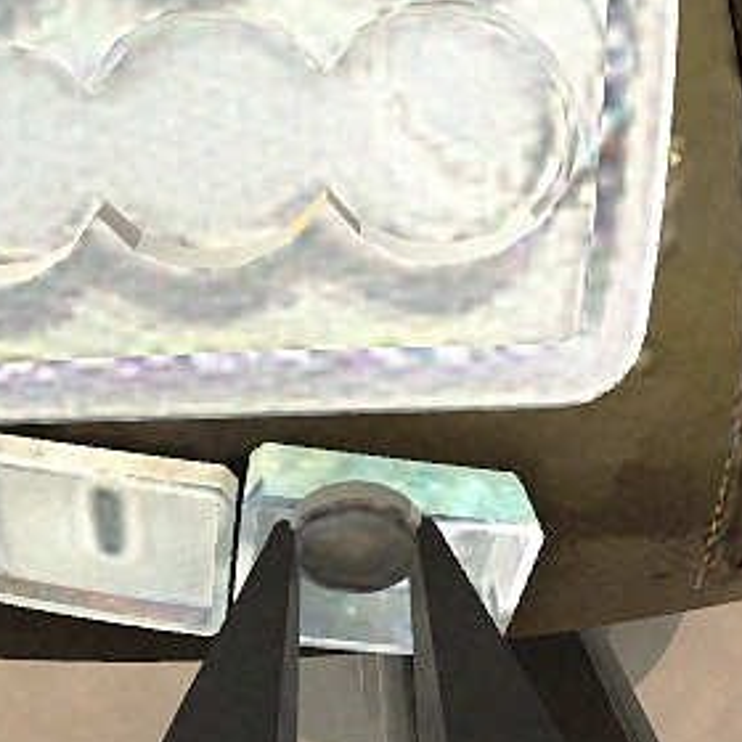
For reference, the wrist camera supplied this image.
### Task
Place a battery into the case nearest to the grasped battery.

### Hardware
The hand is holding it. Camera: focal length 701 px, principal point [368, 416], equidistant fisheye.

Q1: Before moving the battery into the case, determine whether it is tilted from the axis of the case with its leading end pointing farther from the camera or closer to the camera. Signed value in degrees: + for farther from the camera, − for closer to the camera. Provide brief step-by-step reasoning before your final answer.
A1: Leading end at [354, 525]
10 mm back along its center line: [357, 619]
If it were straight, that would be at [360, 607]
The difference has a component of 12.6 px farther from the camera
At about 9.55 px/mm, that's 12.6 / 9.55 = 1.3 mm
Its rear end leans asin(1.3 / 10) = 7° that way, so its leading end points closer to the camera
=> -7
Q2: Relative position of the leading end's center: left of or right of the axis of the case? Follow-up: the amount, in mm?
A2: 2.0 mm left
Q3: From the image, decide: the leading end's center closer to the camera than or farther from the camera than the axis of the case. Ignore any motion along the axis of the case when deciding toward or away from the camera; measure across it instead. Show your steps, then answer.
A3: Leading end at [354, 525], case at [382, 587]
Gap along the axis ≈ 1.2 mm
Pushed straight in, it lands at [354, 517]
Its miss has a component of 72.2 px closer to the camera
Scale that way ≈ 8.56 px/mm
Offset = 72.2 / 8.56 = 8.4 mm
=> Closer
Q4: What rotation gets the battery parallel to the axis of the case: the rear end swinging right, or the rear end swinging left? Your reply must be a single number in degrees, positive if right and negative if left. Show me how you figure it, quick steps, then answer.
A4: Leading end at [354, 525]
10 mm back along its center line: [357, 619]
If it were straight, that would be at [360, 607]
The difference has a component of 4.9 px left
At about 13.56 px/mm, that's 4.9 / 13.56 = 0.4 mm
Its rear end leans asin(0.4 / 10) = 2° that way, so its leading end points right
=> 2
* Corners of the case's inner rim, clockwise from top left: [257, 505], [531, 534], [485, 650], [244, 630]
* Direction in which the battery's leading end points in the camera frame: [-0.03, -0.59, 0.81]
